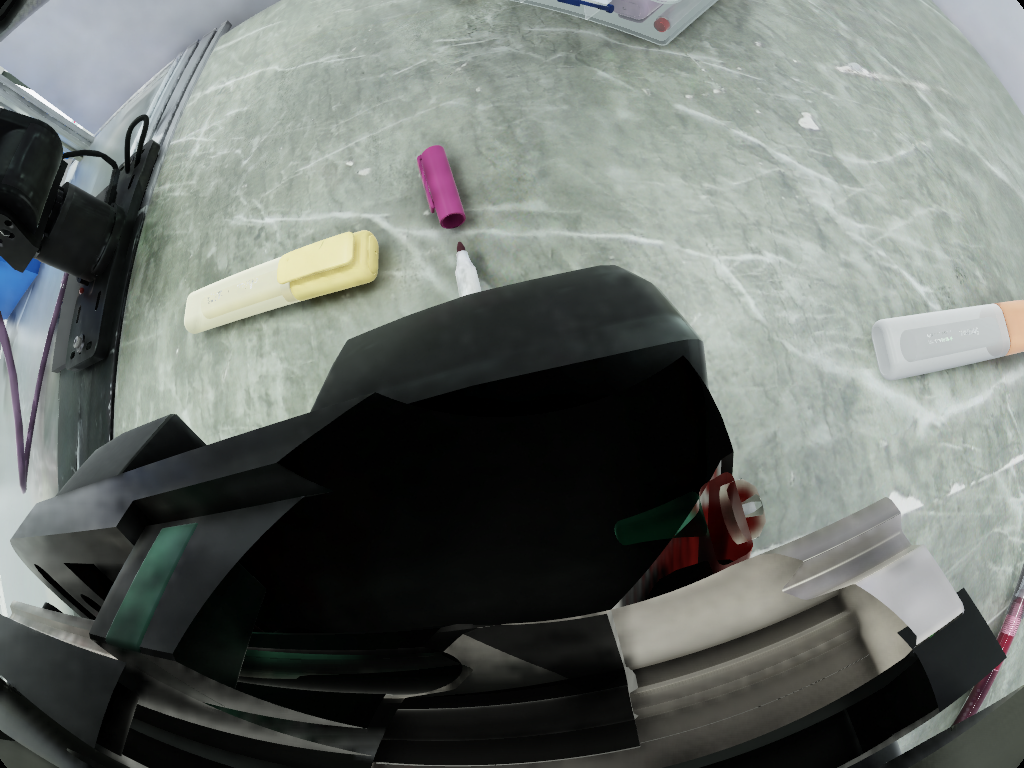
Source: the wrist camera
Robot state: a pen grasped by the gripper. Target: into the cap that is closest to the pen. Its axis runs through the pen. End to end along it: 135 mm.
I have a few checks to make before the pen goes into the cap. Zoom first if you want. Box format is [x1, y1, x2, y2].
[360, 190, 510, 340]
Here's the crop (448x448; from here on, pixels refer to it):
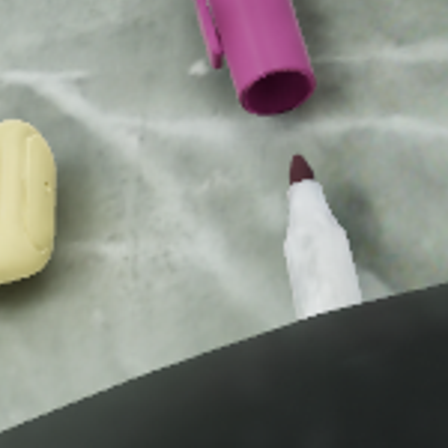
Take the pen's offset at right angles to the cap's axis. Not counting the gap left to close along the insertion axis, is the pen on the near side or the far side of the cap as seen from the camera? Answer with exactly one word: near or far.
near
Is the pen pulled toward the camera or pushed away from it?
pulled
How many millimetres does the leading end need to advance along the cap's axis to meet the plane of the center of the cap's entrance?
13.0 mm
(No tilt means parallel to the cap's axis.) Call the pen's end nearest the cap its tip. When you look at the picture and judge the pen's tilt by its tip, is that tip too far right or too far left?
The tip is too far right.
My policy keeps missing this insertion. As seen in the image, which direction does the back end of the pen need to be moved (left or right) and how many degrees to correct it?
Right, 4 degrees
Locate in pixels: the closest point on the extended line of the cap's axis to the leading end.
[301, 167]
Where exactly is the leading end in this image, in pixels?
[297, 155]
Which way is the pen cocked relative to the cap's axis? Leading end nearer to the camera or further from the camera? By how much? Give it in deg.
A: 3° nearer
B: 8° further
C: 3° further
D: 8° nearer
C
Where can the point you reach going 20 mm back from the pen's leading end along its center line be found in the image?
[324, 283]
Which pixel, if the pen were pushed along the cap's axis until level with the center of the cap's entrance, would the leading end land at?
[273, 79]
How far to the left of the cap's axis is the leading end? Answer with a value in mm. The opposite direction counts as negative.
0.1
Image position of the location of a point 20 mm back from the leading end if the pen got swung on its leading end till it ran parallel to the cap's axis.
[337, 284]
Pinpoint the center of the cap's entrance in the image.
[278, 92]
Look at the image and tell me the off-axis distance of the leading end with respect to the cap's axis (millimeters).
3.2 mm
